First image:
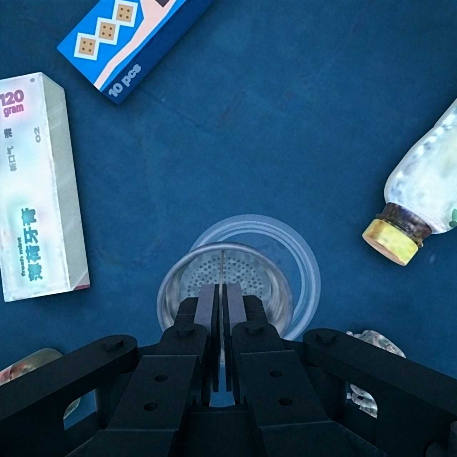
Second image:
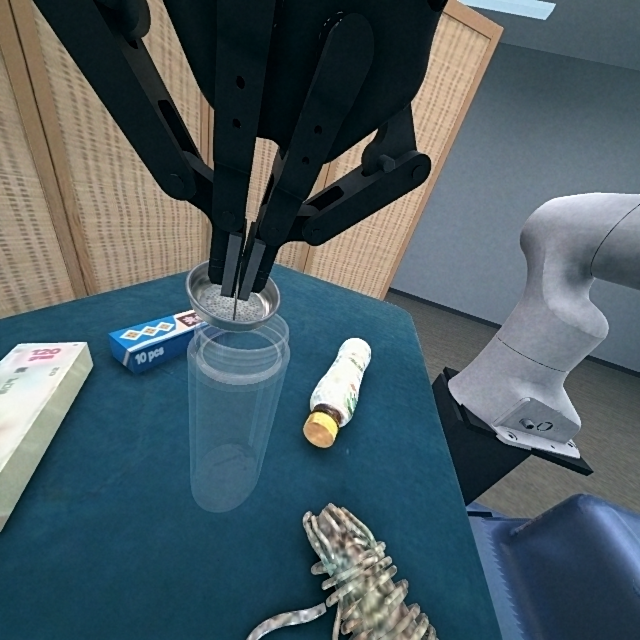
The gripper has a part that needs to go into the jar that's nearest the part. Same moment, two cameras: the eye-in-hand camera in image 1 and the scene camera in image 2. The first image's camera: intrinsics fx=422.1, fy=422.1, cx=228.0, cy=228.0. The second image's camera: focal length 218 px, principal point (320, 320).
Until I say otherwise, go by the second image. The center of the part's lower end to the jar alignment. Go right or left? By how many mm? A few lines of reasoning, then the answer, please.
Leading end at (233, 305), jar at (246, 323)
Gap along the axis ≈ 12.6 mm
Pushed straight in, it lands at (231, 322)
Its miss has a component of 14.1 px left
Scale that way ≈ 1.62 px/mm
Offset = 14.1 / 1.62 = 8.7 mm
Answer: 8.7 mm right

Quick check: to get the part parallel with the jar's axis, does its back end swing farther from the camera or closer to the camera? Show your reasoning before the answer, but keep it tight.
Leading end at (233, 305)
10 mm back along its center line: (236, 294)
If it were straight, that would be at (234, 290)
The difference has a component of 2.3 px closer to the camera
At about 0.71 px/mm, that's 2.3 / 0.71 = 3.2 mm
Its back end leans asin(3.2 / 10) = 19° that way, so its leading end points farther from the camera
Answer: Farther
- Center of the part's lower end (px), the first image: (225, 291)
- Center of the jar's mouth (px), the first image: (247, 288)
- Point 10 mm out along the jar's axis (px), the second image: (247, 310)
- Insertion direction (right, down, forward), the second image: [-0.26, 0.85, 0.46]
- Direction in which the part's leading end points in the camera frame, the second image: [-0.44, 0.61, 0.66]
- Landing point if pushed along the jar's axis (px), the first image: (228, 288)
